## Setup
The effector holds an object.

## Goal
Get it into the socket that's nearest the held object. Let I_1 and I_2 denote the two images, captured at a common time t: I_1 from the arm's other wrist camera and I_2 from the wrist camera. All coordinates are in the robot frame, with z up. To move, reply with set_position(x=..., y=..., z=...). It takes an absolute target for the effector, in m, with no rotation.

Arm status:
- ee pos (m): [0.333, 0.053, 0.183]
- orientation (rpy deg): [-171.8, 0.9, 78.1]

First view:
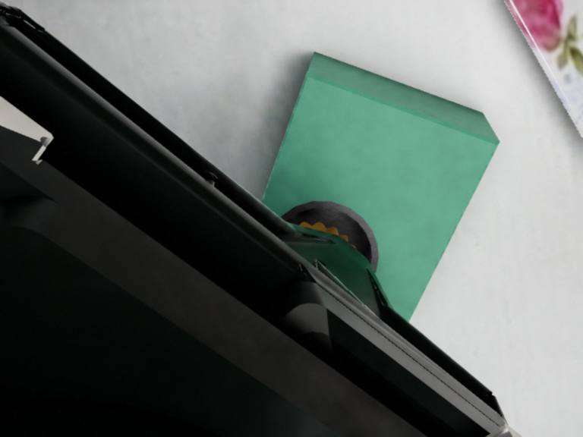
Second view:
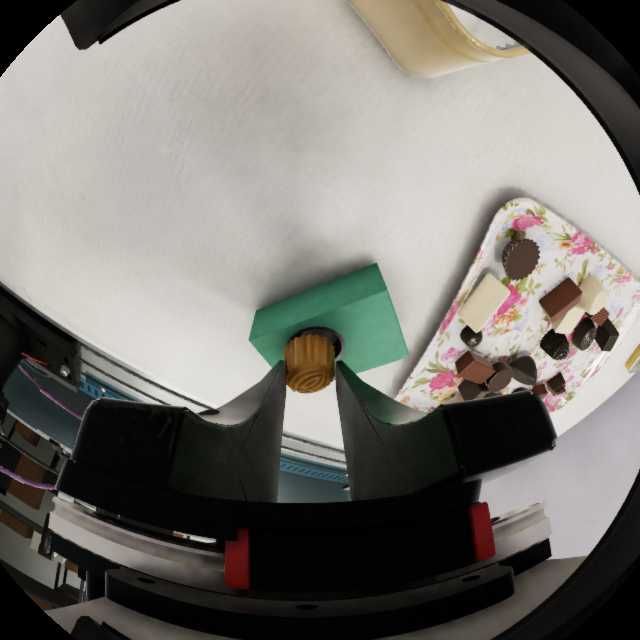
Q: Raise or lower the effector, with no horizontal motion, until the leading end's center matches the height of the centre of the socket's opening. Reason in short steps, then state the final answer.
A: Now at [0.333, 0.053, 0.183]
Move by [0.000, 0.000, -0.003]
x: 0.333 + 0.000 = 0.333
y: 0.053 + 0.000 = 0.053
z: 0.183 - 0.003 = 0.180
=> set_position(x=0.333, y=0.053, z=0.180)

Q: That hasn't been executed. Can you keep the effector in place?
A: set_position(x=0.333, y=0.053, z=0.183)
